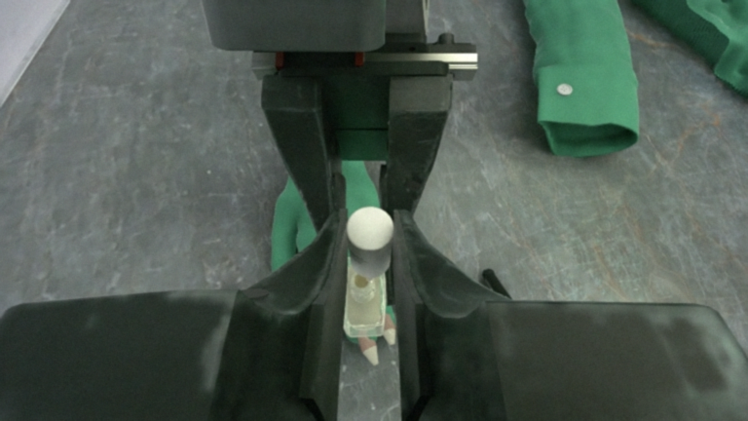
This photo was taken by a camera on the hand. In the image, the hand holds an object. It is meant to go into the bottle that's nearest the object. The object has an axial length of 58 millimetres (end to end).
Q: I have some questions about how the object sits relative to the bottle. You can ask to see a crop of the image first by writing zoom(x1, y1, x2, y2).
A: zoom(320, 220, 420, 320)
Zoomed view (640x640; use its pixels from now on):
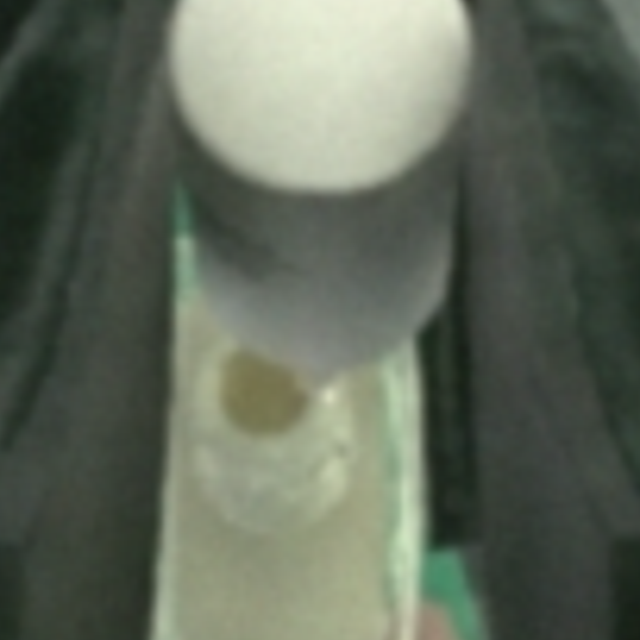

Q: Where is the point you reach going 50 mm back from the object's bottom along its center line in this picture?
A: [319, 106]

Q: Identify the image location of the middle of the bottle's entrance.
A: [265, 386]

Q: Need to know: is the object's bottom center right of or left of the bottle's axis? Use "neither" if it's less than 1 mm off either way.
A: right

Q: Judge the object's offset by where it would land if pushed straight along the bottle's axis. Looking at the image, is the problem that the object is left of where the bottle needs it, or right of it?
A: It's right of it.

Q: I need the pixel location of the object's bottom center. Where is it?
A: [324, 375]

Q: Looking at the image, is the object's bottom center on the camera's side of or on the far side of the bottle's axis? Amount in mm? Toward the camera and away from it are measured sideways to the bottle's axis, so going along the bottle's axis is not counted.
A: camera's side, 0.4 mm

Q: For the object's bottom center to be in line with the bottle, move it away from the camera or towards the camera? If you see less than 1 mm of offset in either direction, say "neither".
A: neither

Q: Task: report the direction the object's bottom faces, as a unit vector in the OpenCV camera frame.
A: [0.00, 0.43, 0.90]

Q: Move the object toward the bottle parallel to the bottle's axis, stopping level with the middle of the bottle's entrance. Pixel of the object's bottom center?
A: [324, 386]

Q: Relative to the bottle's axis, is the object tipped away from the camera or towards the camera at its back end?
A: towards

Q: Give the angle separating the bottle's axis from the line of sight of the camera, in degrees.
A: 19.9°

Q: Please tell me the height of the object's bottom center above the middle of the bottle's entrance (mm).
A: 2.1 mm

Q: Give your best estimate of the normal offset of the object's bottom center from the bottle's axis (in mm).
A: 4.2 mm
